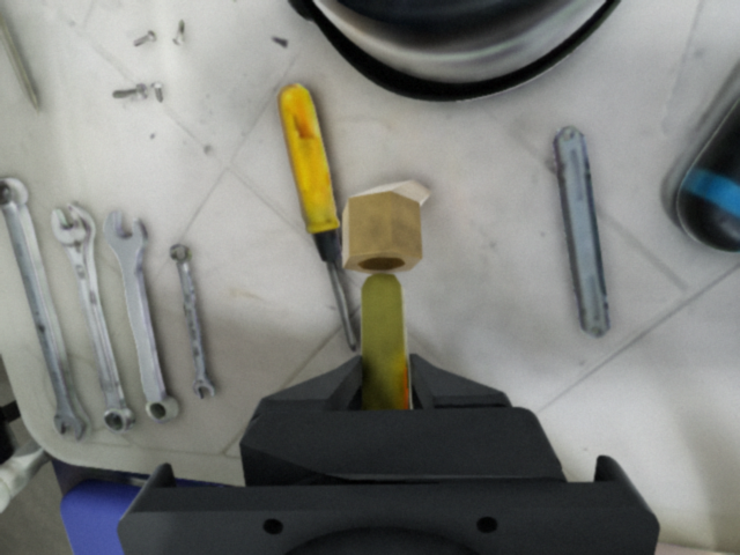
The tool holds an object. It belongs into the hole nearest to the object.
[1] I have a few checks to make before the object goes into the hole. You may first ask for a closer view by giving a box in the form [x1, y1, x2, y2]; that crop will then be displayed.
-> [270, 190, 510, 430]
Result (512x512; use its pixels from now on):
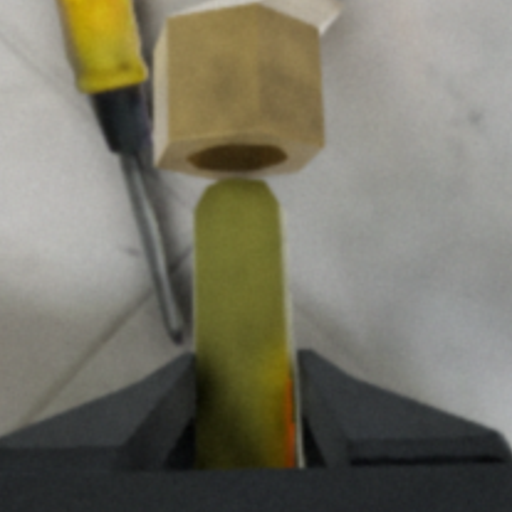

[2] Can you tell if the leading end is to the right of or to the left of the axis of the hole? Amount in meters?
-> 0.0000 m

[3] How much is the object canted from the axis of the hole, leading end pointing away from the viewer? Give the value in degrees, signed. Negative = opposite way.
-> 5

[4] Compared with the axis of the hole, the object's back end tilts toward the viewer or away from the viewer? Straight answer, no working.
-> Toward

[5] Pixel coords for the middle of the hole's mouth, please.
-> (237, 158)

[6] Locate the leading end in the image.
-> (237, 184)

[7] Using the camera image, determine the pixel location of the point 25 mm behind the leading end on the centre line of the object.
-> (241, 300)

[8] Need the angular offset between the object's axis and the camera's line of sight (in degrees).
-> 70 degrees

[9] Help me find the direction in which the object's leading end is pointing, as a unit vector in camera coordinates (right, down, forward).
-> [-0.02, -0.94, 0.33]

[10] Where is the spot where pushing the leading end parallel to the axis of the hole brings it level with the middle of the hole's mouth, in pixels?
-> (237, 161)

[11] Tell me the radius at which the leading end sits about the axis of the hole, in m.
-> 0.0025 m
